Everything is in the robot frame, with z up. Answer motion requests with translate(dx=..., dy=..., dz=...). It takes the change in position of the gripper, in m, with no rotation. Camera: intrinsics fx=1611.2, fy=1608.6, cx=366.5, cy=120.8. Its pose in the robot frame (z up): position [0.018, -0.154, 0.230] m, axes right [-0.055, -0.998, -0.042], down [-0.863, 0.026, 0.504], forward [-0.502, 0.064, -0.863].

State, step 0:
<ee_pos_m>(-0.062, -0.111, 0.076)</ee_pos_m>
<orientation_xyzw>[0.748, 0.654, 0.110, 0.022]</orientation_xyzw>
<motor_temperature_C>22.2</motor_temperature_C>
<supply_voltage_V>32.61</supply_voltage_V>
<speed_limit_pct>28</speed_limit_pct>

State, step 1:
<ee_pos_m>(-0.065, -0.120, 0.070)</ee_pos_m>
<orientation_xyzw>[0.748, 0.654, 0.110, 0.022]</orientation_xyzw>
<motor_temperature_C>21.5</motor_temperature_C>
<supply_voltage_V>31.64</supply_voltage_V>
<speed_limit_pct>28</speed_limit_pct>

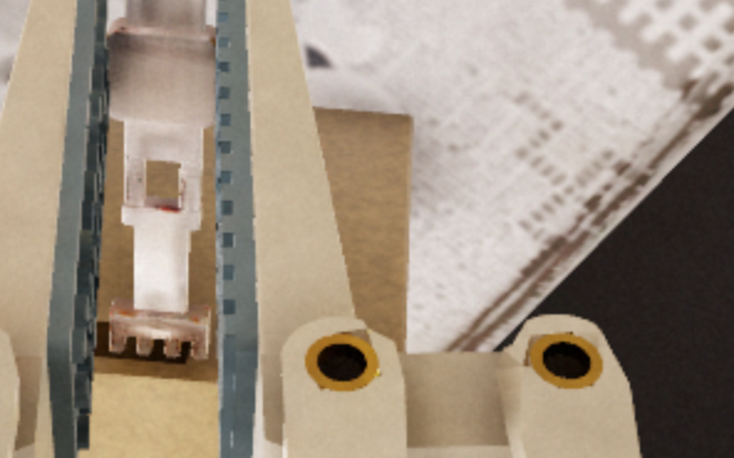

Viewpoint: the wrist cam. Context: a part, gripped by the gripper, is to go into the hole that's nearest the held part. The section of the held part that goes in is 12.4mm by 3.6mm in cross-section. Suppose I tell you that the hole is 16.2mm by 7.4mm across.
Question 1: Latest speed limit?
28%
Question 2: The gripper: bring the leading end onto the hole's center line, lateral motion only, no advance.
translate(dx=0.001, dy=0.004, dz=-0.002)
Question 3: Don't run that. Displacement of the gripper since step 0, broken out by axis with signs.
(-0.003, -0.009, -0.006)
